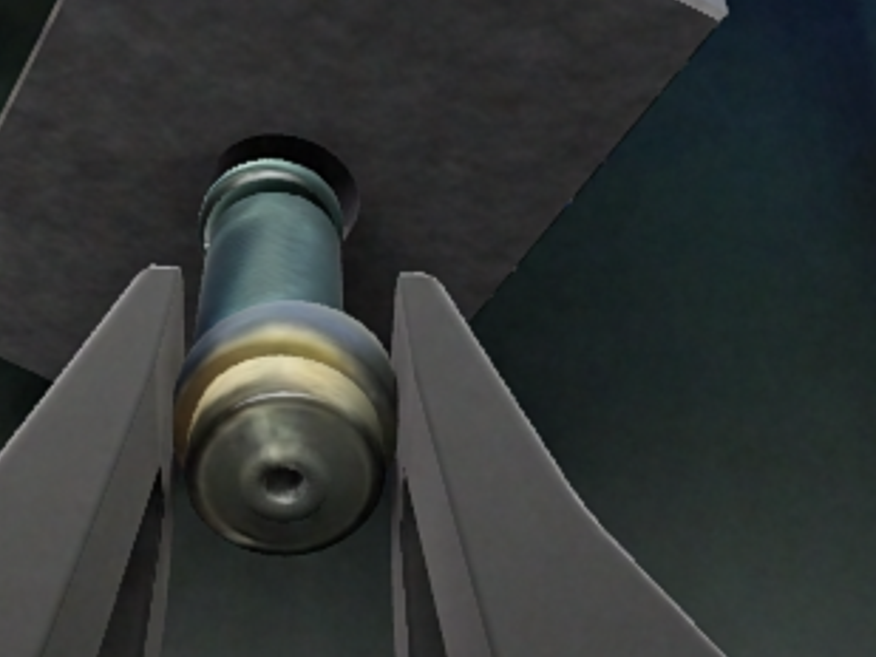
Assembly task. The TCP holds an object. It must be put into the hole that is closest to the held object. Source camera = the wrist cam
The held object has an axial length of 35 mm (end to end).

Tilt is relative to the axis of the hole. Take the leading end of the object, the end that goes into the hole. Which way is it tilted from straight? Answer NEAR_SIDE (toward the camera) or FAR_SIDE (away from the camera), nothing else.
FAR_SIDE
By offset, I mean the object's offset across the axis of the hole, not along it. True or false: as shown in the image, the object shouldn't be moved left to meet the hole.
True
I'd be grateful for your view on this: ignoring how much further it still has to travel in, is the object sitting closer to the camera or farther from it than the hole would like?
closer
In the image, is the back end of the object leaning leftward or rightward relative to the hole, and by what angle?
Rightward, 7°
